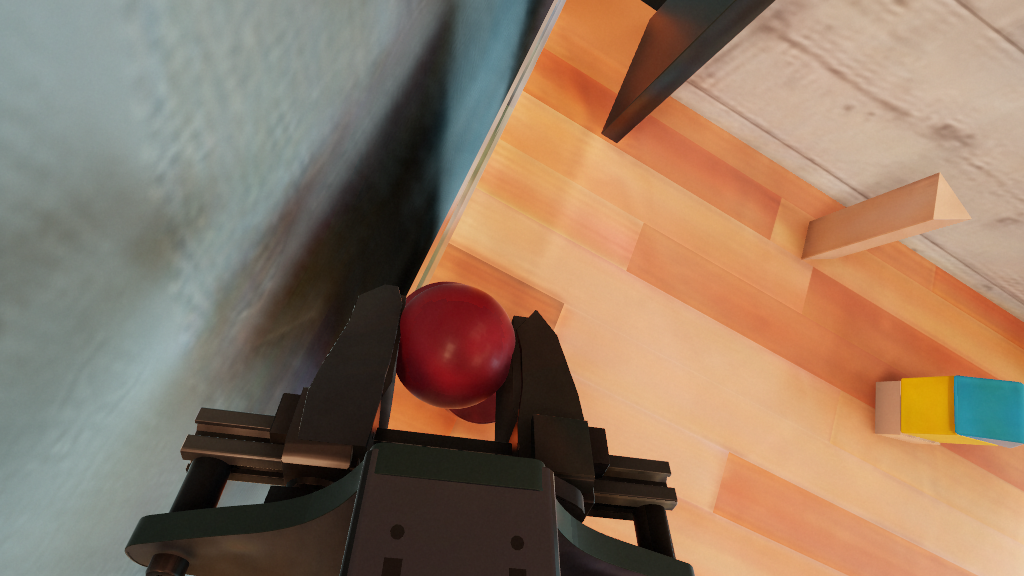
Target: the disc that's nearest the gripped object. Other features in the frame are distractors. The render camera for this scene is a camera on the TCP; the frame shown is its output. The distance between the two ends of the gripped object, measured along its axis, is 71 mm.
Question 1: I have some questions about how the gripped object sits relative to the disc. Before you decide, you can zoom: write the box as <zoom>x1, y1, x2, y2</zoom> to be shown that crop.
<zoom>280, 140, 640, 500</zoom>
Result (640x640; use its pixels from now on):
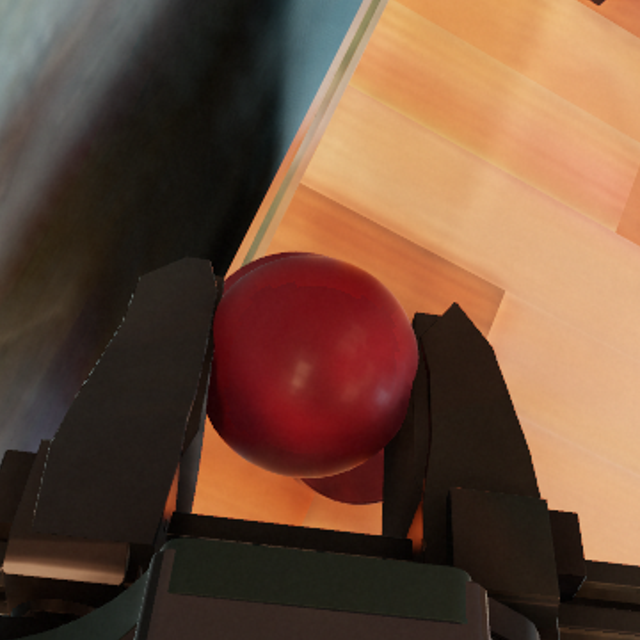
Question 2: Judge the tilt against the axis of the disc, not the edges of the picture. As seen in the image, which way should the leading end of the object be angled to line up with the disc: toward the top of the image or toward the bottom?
bottom
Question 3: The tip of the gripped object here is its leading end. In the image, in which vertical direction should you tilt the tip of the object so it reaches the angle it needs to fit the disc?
Down
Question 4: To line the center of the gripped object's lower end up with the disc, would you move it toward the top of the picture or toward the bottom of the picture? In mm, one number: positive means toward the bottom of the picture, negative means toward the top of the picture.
+9.7
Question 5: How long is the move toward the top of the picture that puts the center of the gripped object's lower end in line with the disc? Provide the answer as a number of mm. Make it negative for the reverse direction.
-9.7
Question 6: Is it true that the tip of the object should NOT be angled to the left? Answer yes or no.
no
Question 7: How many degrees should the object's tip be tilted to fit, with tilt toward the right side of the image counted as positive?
-10°
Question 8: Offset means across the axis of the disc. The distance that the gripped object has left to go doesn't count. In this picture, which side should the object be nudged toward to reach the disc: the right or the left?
It should be nudged toward the right.
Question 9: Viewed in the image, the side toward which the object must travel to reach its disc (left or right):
Right
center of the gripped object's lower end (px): (296, 352)
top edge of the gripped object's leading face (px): (299, 252)
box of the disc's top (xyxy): [276, 329, 444, 504]
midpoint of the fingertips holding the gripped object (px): (311, 328)
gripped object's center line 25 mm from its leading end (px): (301, 357)
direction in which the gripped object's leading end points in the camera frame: [-0.15, 0.05, 0.99]
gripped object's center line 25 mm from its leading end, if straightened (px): (327, 335)
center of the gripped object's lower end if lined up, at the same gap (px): (411, 405)
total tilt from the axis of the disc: 13 deg
